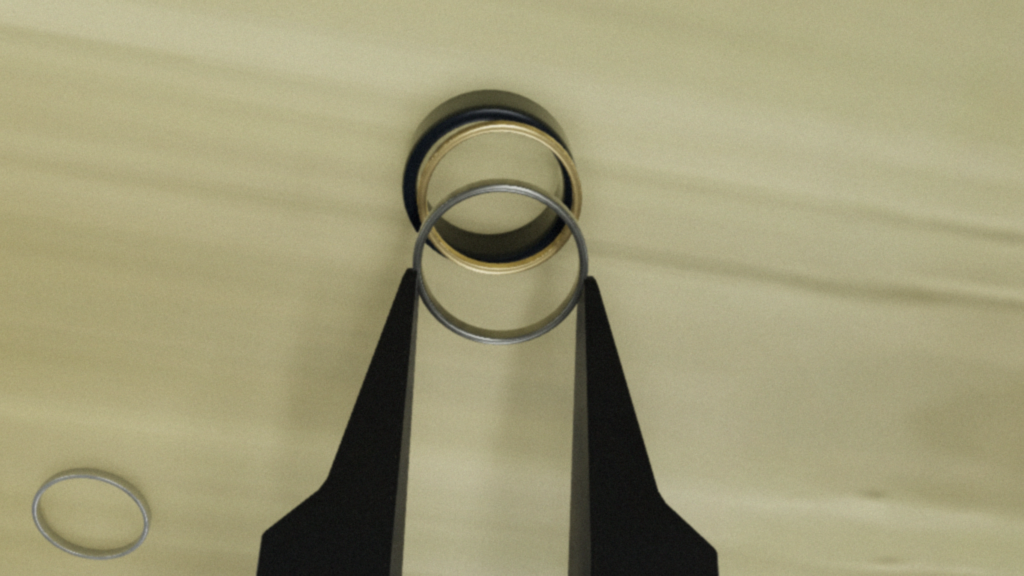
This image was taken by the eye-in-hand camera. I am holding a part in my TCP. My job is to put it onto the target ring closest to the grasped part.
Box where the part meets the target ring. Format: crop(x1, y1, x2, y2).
crop(320, 70, 670, 420)
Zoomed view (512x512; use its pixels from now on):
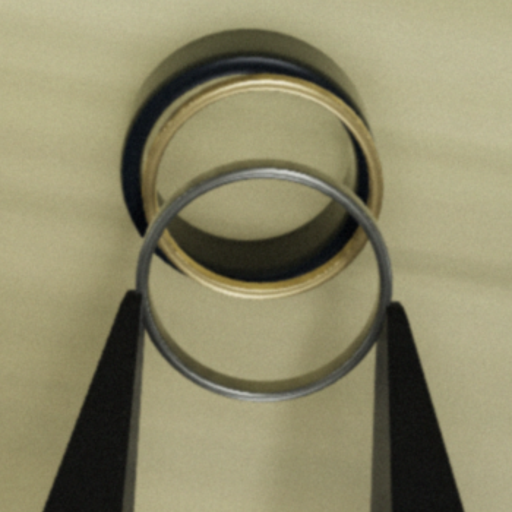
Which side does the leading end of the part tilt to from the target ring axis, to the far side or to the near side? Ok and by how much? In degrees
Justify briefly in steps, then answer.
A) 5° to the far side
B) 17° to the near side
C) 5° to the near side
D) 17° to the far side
If it were straight, the part would be seen about 28° from end-on
It's seen about 23° from end-on
Its tail end leans 28 - 23 = 5° to the near side, so its leading end points to the far side
Answer: A
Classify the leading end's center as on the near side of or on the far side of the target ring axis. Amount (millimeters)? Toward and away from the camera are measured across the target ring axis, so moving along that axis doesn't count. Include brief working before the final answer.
Leading end at [264, 278], target ring at [263, 194]
Gap along the axis ≈ 10.5 mm
Pushed straight on, it lands at [261, 223]
Its miss has a component of 28.4 px to the far side
Scale that way ≈ 10.25 px/mm
Offset = 28.4 / 10.25 = 2.8 mm
Answer: far side, 2.8 mm
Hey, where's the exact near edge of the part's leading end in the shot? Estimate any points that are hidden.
[257, 157]
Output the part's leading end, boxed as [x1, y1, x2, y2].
[137, 157, 390, 390]
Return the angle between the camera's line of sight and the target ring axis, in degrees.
24°
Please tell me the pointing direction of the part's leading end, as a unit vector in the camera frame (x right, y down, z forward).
[-0.01, -0.42, 0.91]
